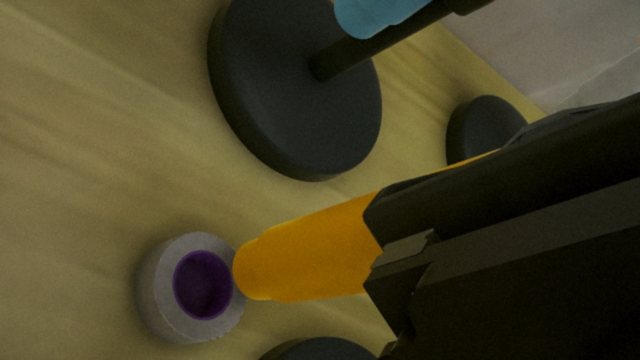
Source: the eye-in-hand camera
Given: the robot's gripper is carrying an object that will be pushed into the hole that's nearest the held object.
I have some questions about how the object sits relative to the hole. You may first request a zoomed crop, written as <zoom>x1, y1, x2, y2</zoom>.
<zoom>140, 0, 500, 360</zoom>
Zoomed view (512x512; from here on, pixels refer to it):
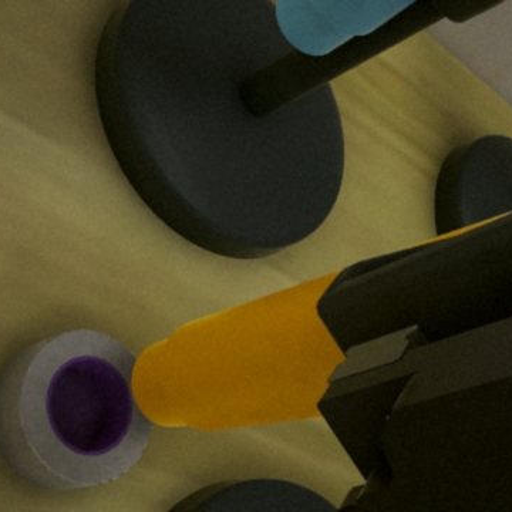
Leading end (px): (165, 384)
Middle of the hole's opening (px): (90, 405)
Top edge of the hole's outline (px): (79, 360)
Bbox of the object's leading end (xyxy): [130, 342, 199, 426]
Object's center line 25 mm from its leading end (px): (218, 372)
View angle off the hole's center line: 33°
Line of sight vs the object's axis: 36°
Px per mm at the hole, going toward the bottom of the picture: 3.5
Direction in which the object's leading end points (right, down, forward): [-0.64, 0.24, 0.73]
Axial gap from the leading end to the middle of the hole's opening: 16.7 mm
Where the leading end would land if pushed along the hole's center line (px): (133, 393)
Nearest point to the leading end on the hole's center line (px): (123, 396)
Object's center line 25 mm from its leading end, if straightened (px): (220, 369)
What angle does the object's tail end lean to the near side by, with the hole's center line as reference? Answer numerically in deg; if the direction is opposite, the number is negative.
2
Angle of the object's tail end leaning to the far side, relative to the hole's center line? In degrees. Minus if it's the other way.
-2
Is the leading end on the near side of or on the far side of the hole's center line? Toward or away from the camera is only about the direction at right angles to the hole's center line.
Far side
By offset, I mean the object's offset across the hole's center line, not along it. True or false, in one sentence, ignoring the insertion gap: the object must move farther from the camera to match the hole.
False, it must not move farther from the camera.
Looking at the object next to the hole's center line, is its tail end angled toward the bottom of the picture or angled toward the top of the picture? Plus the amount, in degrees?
Down, 1°
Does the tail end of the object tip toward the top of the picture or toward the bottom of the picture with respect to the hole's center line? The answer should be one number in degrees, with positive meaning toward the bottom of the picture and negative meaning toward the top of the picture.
1
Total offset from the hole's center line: 15.5 mm
